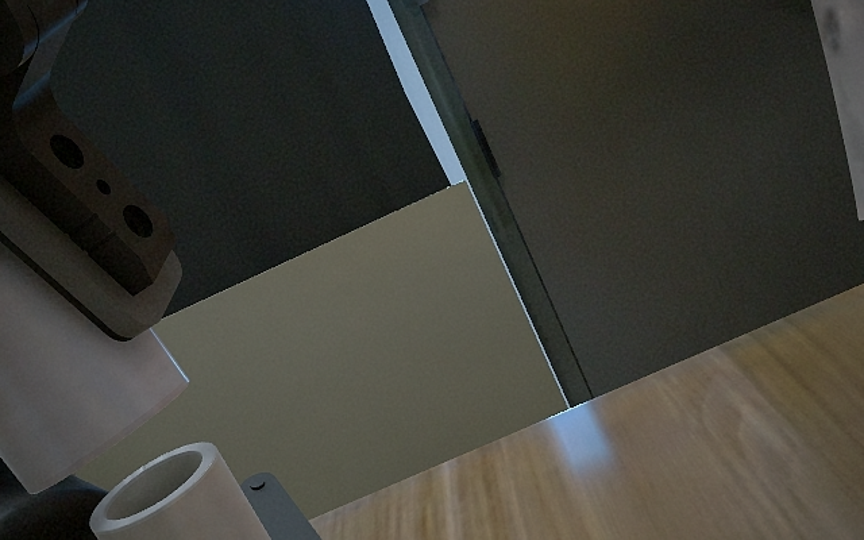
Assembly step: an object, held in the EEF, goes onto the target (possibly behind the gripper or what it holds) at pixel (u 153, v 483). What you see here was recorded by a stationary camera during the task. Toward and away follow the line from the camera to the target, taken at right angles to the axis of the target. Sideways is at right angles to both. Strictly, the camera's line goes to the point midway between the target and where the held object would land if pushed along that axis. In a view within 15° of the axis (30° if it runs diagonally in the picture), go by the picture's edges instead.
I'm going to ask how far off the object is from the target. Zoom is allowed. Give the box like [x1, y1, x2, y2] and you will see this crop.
[0, 90, 450, 540]
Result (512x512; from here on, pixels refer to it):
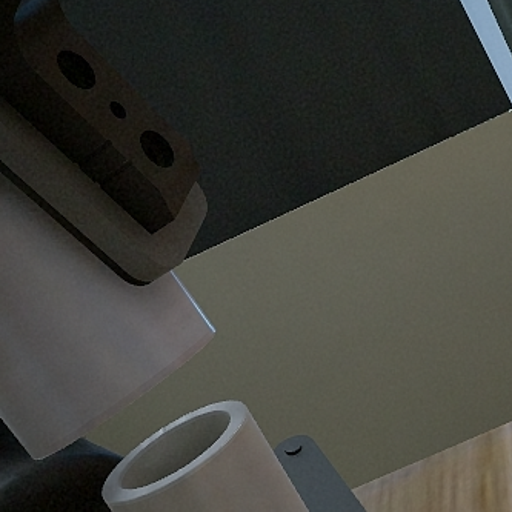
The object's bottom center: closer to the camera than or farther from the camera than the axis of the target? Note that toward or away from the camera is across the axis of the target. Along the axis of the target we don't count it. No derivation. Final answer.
closer
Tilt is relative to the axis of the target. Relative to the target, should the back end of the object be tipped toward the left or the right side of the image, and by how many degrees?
Toward the right side, 5 degrees
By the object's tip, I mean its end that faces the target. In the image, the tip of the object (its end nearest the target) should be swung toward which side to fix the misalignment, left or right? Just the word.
left
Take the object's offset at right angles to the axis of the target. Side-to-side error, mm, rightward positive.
-1.6 mm
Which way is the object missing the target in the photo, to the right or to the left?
It's missing it to the left.
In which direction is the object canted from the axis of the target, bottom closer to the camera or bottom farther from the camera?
closer
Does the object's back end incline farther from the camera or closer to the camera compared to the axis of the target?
farther
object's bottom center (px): [129, 393]
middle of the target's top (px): [175, 447]
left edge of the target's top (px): [100, 494]
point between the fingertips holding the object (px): [67, 275]
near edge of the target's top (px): [189, 469]
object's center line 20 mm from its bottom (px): [55, 294]
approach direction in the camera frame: [0.42, 0.87, 0.26]
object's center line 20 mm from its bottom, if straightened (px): [65, 289]
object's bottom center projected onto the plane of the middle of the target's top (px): [168, 456]
